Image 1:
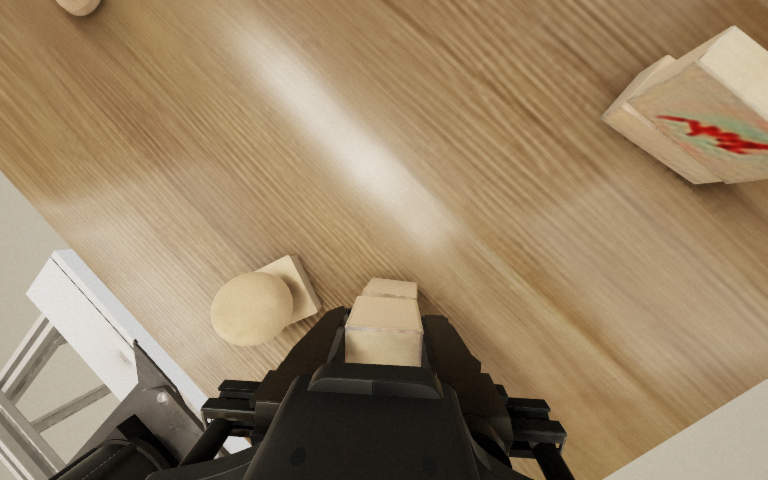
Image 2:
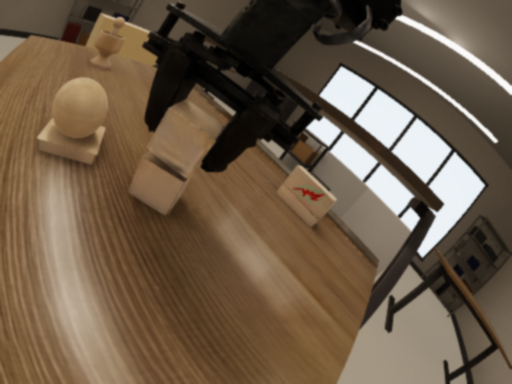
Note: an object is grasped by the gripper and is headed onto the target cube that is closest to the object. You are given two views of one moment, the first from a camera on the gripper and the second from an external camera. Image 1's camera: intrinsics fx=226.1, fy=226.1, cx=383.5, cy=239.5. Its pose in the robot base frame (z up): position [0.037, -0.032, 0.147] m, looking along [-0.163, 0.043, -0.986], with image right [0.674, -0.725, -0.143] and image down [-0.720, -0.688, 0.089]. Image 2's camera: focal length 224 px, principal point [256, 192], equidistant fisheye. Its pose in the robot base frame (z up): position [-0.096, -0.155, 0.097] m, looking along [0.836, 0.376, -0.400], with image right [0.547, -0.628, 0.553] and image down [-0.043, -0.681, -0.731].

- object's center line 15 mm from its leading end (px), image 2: [187, 135]
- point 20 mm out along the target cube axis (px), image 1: [381, 339]
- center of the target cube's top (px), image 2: [171, 160]
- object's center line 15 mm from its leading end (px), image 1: [384, 342]
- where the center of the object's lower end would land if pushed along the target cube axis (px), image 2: [171, 161]
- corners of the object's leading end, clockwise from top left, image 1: [357, 295], [418, 299], [414, 354], [354, 349]
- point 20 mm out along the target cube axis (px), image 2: [185, 133]
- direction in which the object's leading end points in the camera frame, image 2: [-0.63, 0.65, 0.43]
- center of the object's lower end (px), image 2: [175, 154]
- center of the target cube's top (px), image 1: [386, 320]
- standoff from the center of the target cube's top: 5.4 mm
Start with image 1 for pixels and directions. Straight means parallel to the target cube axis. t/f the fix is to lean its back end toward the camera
true
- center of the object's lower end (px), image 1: [385, 325]
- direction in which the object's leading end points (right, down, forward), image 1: [0.05, -0.15, 0.99]
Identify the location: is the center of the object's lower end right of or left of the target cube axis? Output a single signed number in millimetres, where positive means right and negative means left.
0.3
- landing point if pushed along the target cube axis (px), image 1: [387, 320]
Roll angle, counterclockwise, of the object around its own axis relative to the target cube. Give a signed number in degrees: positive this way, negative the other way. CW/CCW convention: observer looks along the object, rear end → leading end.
1
